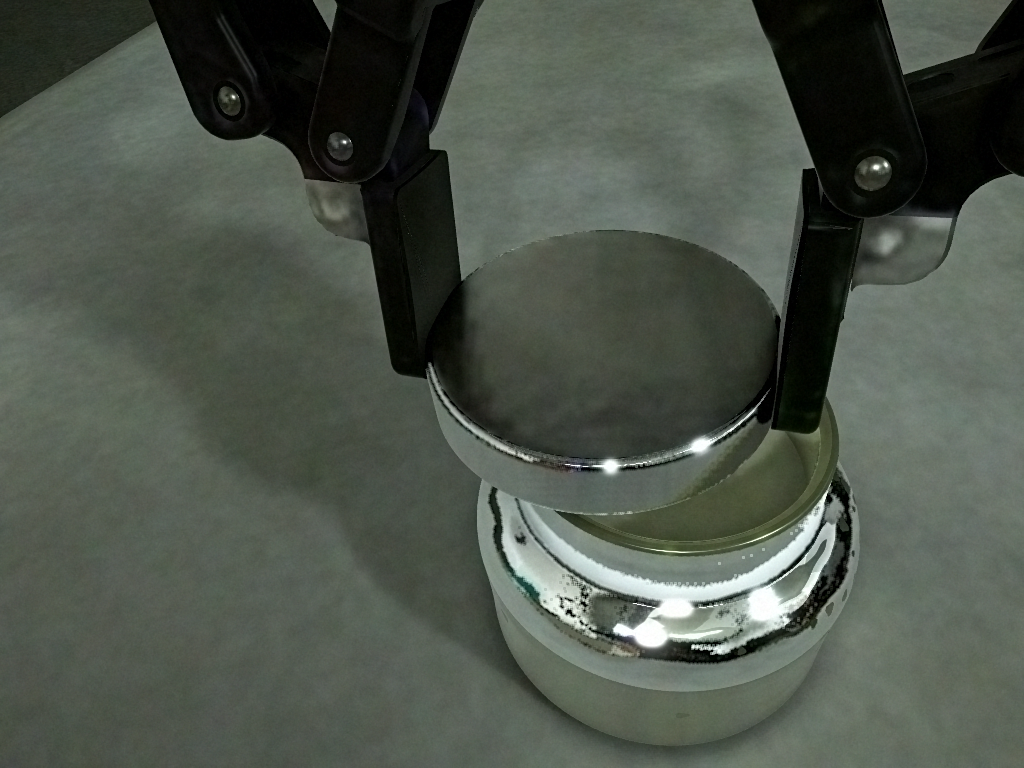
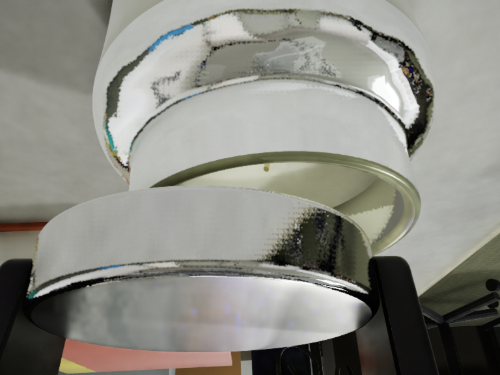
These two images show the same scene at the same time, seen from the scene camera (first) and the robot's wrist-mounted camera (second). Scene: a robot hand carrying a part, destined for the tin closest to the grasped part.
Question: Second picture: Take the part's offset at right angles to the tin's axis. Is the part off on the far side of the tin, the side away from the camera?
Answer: No

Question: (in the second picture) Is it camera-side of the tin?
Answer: Yes.

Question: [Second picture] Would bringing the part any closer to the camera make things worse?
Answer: Yes

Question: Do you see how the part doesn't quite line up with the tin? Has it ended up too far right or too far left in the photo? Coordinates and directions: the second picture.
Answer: It's ended up too far left.

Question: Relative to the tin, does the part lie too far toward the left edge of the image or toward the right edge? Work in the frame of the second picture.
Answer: It lies too far toward the left edge.
